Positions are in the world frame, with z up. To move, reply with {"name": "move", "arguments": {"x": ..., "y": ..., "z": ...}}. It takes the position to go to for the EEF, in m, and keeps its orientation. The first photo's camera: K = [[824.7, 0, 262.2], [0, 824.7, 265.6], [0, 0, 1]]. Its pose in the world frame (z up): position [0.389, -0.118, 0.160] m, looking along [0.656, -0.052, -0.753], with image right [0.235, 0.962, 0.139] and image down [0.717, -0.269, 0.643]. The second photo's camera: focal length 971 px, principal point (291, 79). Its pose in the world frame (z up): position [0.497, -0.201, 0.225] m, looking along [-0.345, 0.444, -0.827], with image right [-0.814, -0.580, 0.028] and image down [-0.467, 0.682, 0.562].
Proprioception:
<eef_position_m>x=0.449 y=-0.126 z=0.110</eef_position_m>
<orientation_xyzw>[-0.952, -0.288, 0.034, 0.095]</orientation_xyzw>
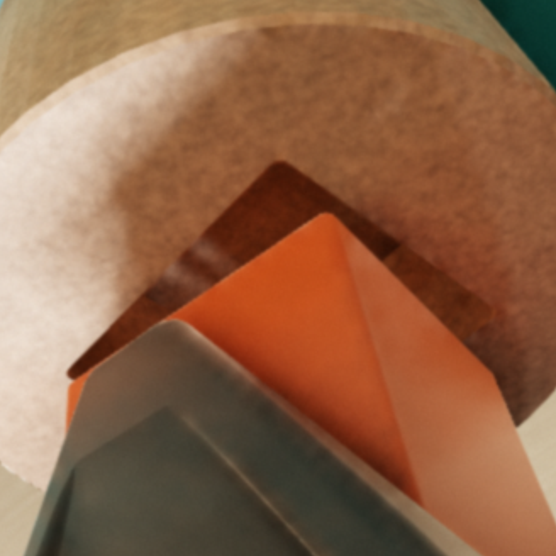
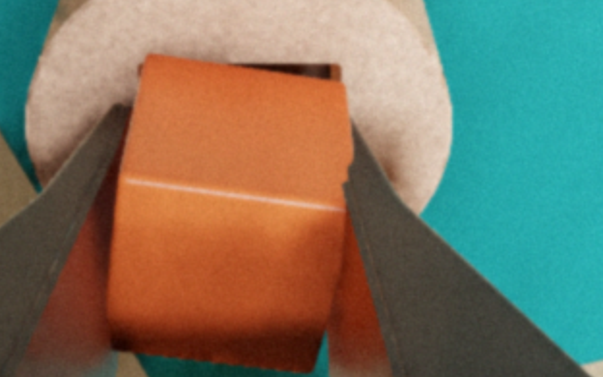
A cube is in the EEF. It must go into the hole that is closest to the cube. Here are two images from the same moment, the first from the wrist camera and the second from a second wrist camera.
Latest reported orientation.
[-0.952, -0.288, 0.034, 0.095]

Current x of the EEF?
0.449 m

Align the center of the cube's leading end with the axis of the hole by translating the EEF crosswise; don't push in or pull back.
{"name": "move", "arguments": {"x": 0.447, "y": -0.125, "z": 0.110}}
